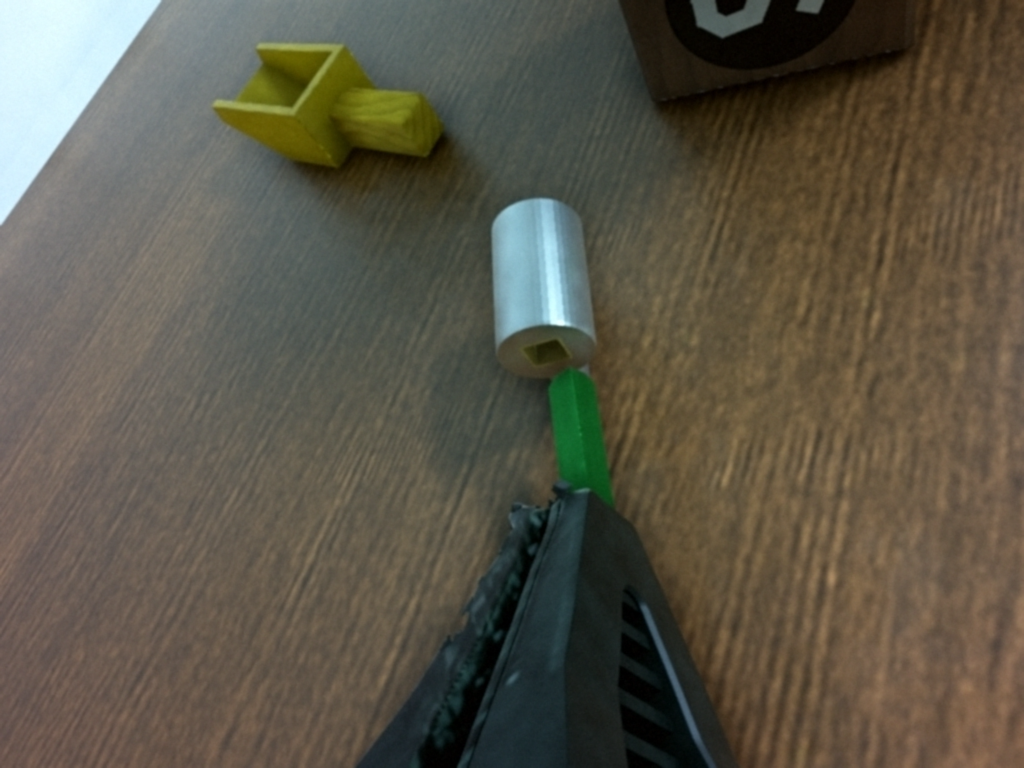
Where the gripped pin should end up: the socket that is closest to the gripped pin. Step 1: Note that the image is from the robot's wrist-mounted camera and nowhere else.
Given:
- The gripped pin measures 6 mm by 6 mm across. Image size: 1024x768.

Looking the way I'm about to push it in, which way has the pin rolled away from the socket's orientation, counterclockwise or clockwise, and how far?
Counterclockwise, 27°.
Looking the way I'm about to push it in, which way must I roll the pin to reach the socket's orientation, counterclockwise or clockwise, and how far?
Clockwise, 27°.
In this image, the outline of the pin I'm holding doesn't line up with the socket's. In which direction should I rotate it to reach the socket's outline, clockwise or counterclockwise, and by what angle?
Clockwise, 27°.
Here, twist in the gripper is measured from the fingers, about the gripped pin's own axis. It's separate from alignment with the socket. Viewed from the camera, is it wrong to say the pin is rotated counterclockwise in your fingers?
No
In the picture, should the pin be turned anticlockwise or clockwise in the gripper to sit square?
clockwise
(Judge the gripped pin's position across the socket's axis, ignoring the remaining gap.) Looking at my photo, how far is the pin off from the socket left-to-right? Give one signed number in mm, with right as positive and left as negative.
+3.8 mm
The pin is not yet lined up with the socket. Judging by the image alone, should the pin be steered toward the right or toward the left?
Toward the left
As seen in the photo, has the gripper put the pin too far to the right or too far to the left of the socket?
It has put it too far to the right.
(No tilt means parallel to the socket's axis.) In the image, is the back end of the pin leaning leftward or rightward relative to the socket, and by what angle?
Rightward, 2°
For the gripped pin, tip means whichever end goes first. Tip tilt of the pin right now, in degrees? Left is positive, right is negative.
+2°
